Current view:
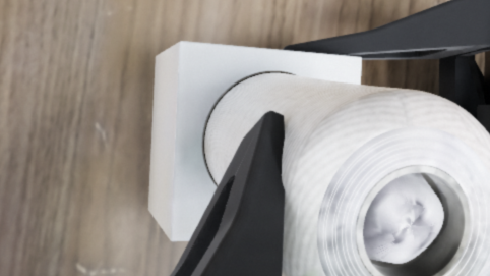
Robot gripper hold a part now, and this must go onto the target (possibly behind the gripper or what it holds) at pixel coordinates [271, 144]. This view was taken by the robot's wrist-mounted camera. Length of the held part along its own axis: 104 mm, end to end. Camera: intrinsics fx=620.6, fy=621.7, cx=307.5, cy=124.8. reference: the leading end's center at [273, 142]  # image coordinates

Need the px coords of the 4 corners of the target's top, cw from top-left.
[179, 39], [363, 56], [353, 238], [169, 242]
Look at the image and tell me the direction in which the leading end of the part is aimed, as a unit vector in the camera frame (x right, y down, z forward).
[-0.30, -0.12, 0.95]
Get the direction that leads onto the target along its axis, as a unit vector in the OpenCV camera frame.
[-0.35, -0.03, 0.94]
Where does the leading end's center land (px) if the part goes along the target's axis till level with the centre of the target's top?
[270, 141]
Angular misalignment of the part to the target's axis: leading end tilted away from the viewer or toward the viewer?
Away
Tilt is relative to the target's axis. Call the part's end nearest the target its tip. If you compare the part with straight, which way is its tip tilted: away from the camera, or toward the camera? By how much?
Away from the camera, 2 degrees
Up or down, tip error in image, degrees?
Up 6°
